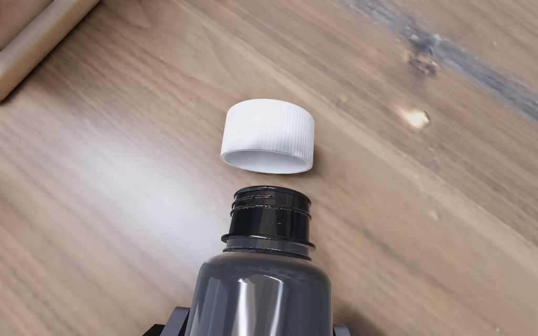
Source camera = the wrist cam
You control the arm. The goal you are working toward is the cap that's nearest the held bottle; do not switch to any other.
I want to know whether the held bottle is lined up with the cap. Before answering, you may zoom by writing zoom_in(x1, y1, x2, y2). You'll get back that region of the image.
zoom_in(120, 10, 420, 310)
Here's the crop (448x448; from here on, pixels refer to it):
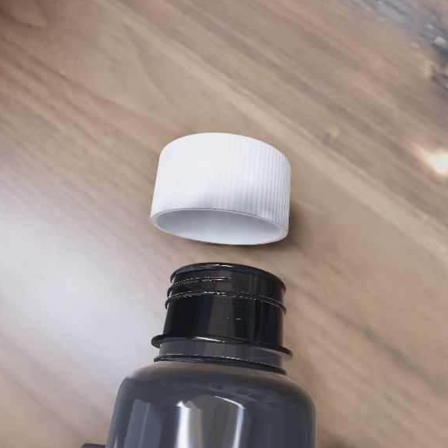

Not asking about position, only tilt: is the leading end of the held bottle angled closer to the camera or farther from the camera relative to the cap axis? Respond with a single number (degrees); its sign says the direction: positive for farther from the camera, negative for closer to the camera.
14

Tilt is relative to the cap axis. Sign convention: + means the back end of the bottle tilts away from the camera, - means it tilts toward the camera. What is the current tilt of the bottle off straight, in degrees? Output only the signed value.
-14
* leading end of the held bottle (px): (227, 283)
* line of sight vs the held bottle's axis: 71 degrees
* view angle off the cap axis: 76 degrees
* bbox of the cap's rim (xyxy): [156, 209, 282, 243]
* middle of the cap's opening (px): (218, 229)
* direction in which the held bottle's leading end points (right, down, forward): [0.10, -0.88, 0.46]

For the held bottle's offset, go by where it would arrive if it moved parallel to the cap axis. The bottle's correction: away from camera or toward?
Toward the camera.

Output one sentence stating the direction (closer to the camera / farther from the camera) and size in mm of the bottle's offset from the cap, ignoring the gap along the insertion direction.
The bottle is 8.1 mm farther from the camera.
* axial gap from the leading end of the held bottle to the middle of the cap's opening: 13.3 mm
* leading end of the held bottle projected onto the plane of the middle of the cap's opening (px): (232, 237)
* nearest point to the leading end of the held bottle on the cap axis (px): (213, 278)
